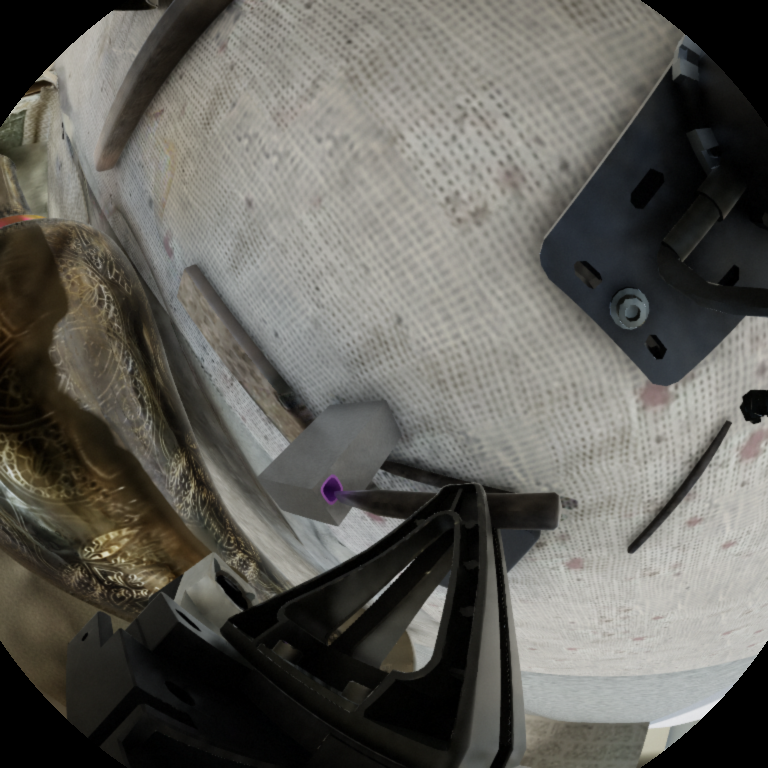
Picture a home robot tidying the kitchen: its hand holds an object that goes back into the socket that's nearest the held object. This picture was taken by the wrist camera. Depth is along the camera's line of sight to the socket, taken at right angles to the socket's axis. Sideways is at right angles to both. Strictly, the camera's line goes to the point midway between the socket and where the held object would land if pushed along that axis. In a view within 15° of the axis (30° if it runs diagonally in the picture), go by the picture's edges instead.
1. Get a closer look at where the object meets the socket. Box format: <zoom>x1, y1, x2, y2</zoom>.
<zoom>290, 440, 390, 540</zoom>
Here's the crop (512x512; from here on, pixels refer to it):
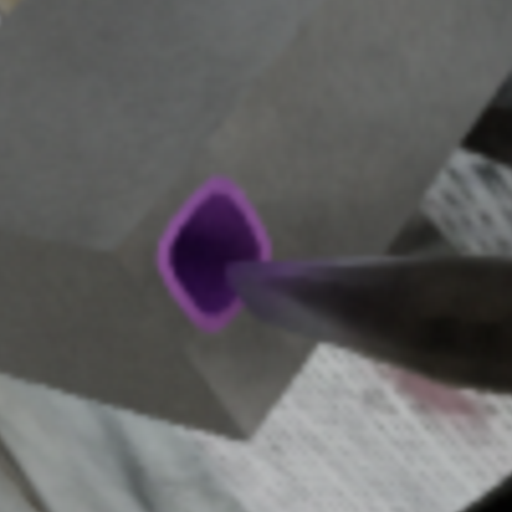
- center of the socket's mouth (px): [216, 254]
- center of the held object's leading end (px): [248, 292]
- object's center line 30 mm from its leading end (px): [491, 323]
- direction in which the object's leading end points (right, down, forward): [-0.70, 0.18, 0.69]
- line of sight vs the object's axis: 37°
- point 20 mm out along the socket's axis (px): [391, 281]
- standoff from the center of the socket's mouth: 2.7 mm
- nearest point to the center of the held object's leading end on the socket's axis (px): [237, 258]
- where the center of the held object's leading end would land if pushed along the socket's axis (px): [226, 288]
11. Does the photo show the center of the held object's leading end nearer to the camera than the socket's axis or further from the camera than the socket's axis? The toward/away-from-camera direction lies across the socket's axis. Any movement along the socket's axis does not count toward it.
further
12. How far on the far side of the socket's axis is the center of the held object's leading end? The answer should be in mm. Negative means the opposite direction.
2.0
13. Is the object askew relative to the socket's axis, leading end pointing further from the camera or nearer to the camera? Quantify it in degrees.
further, 9°
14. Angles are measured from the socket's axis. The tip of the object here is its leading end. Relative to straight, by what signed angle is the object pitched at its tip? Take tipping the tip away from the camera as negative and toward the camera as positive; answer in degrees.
-9°
